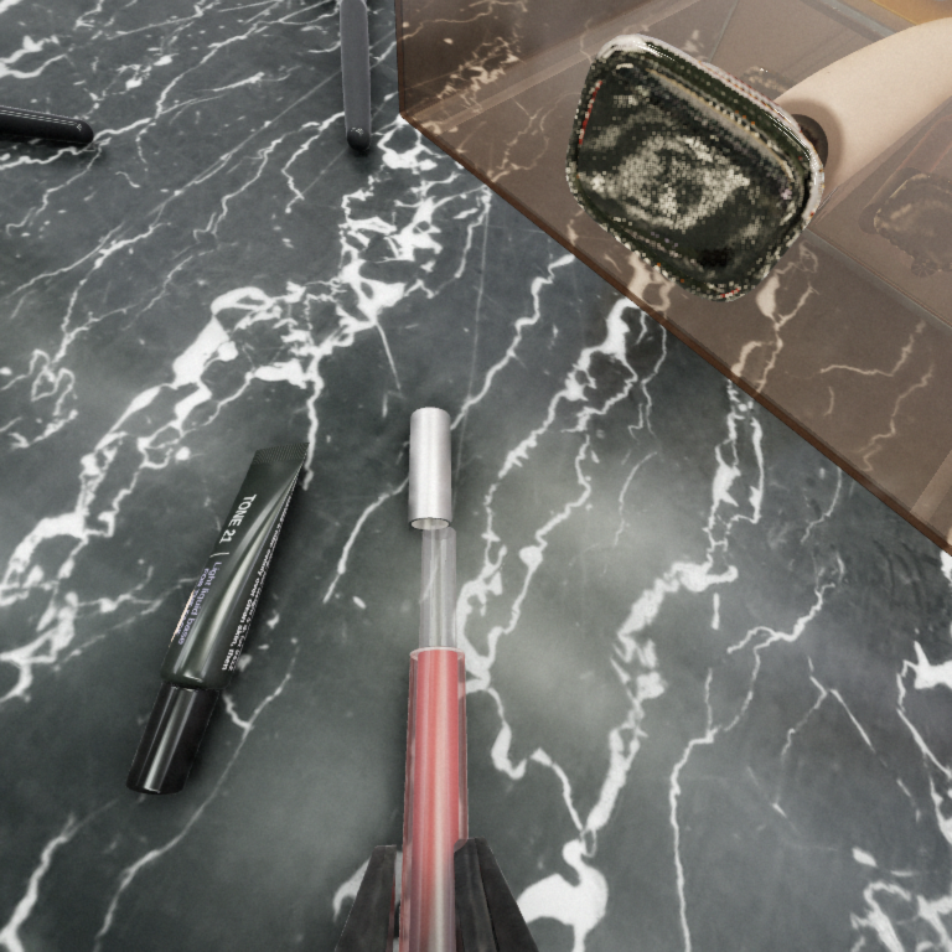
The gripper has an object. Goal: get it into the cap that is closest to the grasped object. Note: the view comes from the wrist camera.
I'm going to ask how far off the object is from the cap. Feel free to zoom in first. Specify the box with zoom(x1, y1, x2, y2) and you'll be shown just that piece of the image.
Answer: zoom(360, 490, 520, 650)
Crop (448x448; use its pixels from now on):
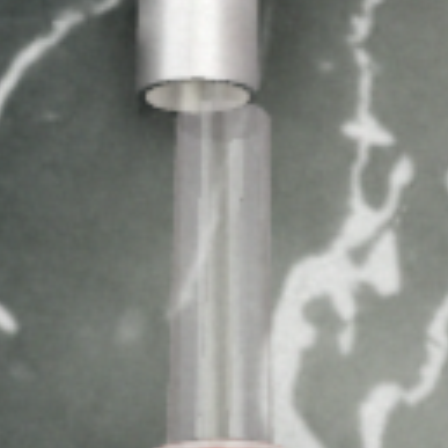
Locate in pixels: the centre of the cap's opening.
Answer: [197, 97]
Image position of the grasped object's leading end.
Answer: [223, 120]
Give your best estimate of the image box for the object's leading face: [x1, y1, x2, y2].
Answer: [176, 99, 269, 140]
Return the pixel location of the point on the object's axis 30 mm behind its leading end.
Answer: [219, 389]
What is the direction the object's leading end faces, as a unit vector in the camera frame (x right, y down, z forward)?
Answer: [-0.03, -0.84, 0.54]
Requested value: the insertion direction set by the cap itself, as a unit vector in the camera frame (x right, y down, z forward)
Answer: [-0.03, -0.92, 0.39]
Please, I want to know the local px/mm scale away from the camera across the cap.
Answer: 2.6
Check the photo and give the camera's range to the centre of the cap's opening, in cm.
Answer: 16.2 cm
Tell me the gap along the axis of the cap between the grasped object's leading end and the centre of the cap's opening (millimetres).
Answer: 3.5 mm
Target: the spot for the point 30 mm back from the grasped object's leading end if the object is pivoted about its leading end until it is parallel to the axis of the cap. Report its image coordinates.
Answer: [223, 399]
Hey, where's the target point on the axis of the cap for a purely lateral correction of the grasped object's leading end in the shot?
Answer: [197, 127]
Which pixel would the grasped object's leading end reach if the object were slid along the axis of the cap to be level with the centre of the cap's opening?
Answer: [223, 90]
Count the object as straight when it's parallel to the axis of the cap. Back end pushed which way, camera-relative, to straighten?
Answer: Away from the camera.
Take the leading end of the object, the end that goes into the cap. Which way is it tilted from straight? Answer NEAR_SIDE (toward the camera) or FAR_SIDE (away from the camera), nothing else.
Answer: FAR_SIDE
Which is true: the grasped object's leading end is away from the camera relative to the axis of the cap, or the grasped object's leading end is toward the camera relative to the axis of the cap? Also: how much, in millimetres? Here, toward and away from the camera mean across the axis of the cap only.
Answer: toward, 2.4 mm
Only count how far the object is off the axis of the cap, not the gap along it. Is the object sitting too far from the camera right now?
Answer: No
